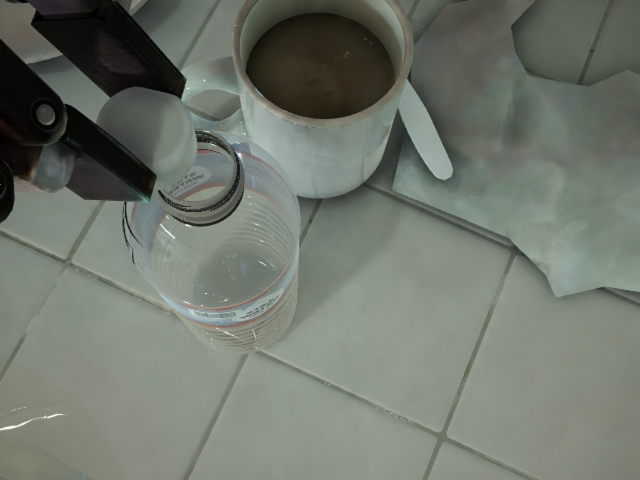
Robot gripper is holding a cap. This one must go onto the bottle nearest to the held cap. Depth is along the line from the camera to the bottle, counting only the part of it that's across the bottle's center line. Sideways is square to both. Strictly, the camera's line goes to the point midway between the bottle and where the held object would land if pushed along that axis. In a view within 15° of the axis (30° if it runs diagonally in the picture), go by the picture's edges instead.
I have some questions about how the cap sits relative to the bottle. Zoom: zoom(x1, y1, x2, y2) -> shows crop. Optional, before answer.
zoom(40, 10, 320, 290)
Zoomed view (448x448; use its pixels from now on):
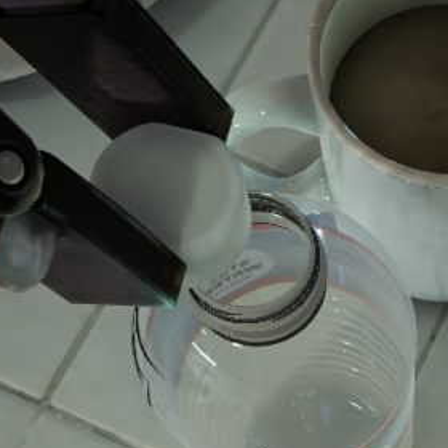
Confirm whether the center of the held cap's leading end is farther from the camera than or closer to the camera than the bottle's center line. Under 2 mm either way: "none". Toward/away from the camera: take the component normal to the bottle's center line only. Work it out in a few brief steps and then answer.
Bottom at x=175, y=220, bottle at x=247, y=248
Gap along the axis ≈ 10.3 mm
Pushed straight on, it lands at x=186, y=243
Its miss has a component of 26.4 px farther from the camera
Scale that way ≈ 5.13 px/mm
Offset = 26.4 / 5.13 = 5.1 mm
=> Farther
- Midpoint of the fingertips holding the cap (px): x=157, y=207
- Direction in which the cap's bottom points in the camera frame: [-0.10, 0.29, 0.95]
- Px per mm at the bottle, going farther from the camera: 5.1
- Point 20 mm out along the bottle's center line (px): x=231, y=202
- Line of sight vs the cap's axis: 25 deg
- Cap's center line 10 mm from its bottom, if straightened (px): x=164, y=195
